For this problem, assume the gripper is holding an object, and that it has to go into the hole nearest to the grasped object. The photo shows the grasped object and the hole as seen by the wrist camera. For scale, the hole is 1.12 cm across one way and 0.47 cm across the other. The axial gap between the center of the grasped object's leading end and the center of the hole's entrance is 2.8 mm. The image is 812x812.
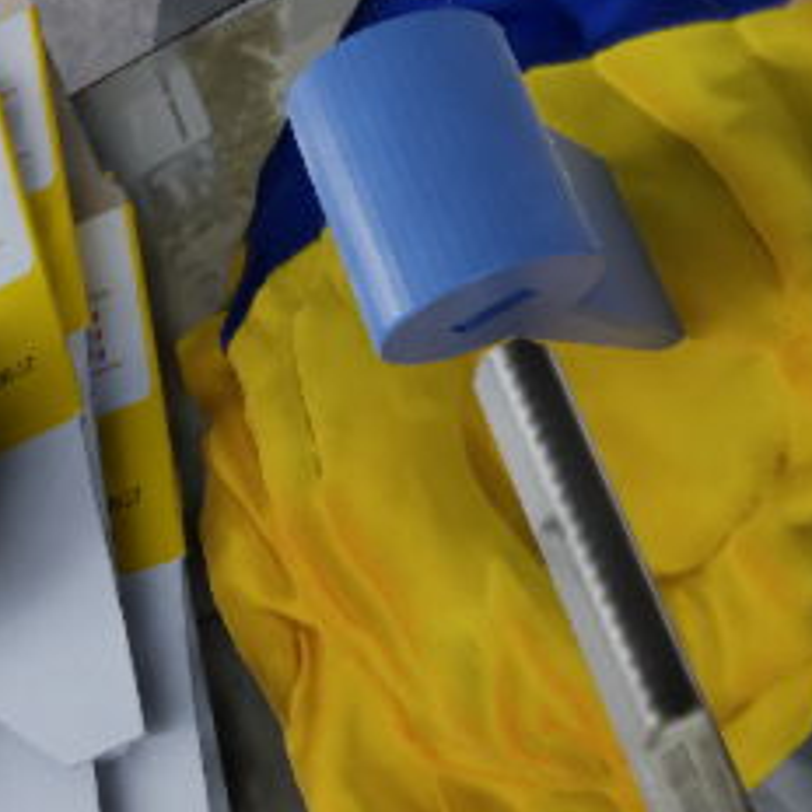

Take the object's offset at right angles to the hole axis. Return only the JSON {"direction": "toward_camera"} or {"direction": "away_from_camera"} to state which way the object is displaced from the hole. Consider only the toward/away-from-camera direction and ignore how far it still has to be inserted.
{"direction": "away_from_camera"}
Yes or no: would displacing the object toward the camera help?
Yes
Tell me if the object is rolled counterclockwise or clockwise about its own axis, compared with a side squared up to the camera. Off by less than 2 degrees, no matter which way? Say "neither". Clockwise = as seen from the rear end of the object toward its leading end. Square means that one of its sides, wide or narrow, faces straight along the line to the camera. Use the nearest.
counterclockwise
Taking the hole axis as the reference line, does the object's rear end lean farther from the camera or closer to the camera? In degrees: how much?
1 degree farther
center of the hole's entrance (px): (493, 311)
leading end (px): (505, 347)
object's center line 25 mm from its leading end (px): (583, 533)
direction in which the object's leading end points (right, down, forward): [-0.41, -0.85, 0.33]
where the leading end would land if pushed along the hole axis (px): (497, 327)
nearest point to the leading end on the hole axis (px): (502, 331)
